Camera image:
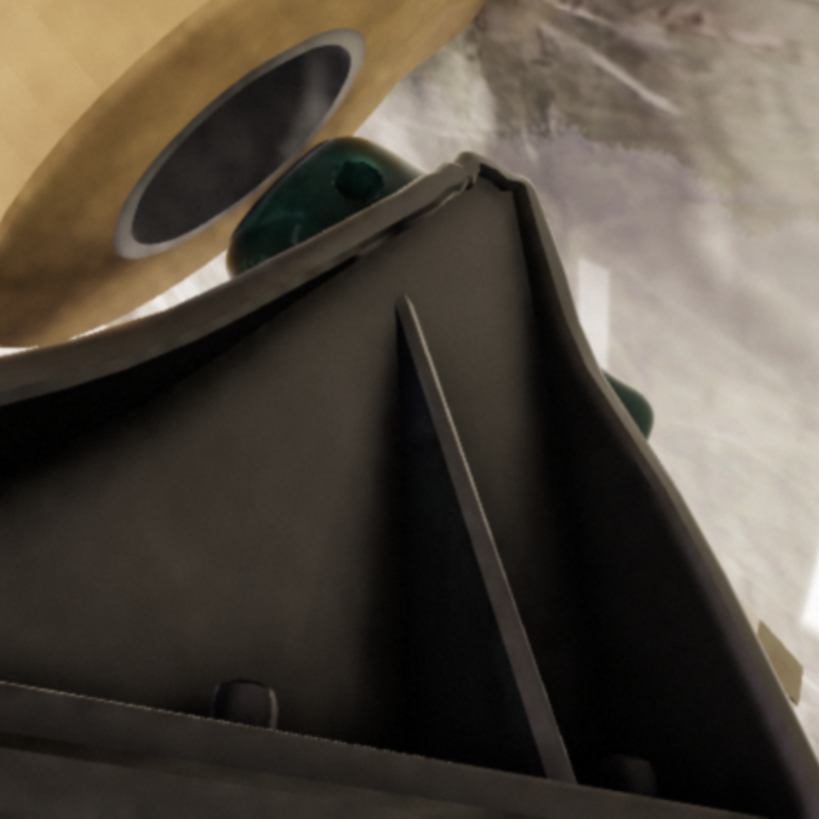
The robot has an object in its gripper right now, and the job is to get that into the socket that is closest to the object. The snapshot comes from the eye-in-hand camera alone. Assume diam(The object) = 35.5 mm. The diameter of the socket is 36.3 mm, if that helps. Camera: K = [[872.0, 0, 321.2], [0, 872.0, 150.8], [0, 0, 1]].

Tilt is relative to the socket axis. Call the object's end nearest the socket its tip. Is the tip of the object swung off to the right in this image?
No.
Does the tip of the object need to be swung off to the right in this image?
Yes.
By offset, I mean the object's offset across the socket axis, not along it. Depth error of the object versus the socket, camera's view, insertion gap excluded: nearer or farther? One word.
farther
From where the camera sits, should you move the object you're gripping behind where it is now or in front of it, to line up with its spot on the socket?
In front
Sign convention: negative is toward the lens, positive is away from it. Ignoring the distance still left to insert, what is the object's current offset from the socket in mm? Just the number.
16.0
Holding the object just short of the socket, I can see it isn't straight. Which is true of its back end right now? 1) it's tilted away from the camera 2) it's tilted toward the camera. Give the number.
1
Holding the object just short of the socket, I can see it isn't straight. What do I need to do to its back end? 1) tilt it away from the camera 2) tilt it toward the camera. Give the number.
2
